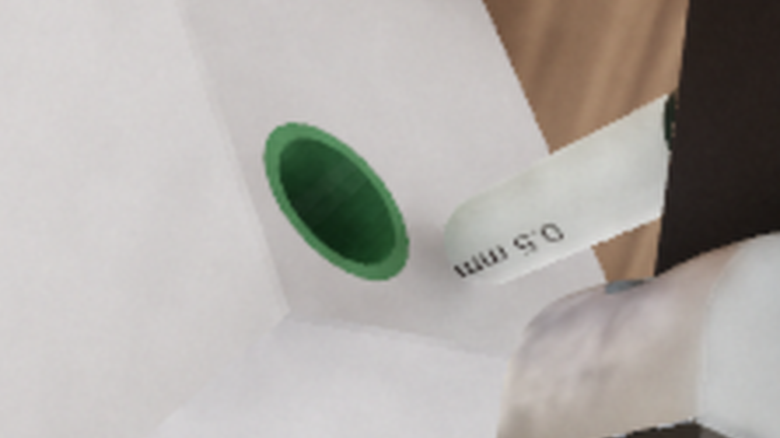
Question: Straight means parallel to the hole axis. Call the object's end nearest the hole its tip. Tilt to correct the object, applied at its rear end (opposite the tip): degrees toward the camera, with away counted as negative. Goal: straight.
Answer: -16°

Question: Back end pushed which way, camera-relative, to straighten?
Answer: Away from the camera.

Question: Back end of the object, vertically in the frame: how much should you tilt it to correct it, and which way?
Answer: 11°, up

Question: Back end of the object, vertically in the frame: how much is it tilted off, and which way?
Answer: 11°, down

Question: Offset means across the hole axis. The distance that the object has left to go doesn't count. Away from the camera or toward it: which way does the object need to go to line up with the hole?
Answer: toward

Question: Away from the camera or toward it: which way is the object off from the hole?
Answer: away

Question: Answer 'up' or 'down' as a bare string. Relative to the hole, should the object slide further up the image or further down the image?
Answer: up

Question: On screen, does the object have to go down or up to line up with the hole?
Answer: Up
